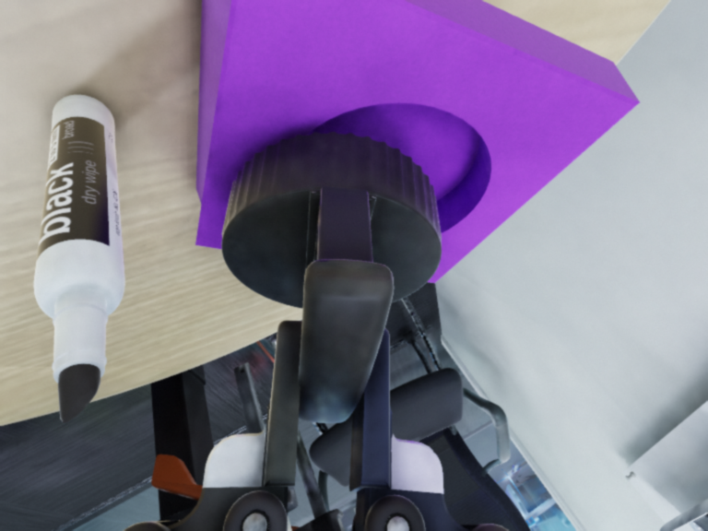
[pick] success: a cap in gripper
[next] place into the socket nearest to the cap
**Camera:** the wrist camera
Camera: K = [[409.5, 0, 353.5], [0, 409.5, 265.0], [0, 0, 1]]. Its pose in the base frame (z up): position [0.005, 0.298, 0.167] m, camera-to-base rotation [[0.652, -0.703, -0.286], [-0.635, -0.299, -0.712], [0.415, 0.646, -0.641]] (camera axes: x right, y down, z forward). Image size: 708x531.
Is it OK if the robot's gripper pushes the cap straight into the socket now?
No. Swing the cap's tail end 3 deg to the right, pivoting on its leading end. Shift the cap 17.9 mm to the right and 2.4 mm toward the viewer. Then slide it straight in.

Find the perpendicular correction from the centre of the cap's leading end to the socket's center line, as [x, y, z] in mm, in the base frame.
[14.3, -8.6, 7.2]

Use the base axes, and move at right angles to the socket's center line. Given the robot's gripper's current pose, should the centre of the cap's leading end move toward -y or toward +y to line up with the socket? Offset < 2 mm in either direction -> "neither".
-y

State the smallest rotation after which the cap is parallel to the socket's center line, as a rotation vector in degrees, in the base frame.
[3, 2, 1]

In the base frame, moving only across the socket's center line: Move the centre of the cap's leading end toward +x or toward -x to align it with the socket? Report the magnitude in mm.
+x, 14.3 mm
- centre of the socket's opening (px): (384, 192)
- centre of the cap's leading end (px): (334, 213)
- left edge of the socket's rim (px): (281, 201)
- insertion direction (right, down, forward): [-0.06, -0.85, 0.52]
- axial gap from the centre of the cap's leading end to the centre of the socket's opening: 5.1 mm
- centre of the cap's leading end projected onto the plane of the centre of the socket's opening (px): (333, 201)
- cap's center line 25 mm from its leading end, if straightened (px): (337, 275)
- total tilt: 4 deg
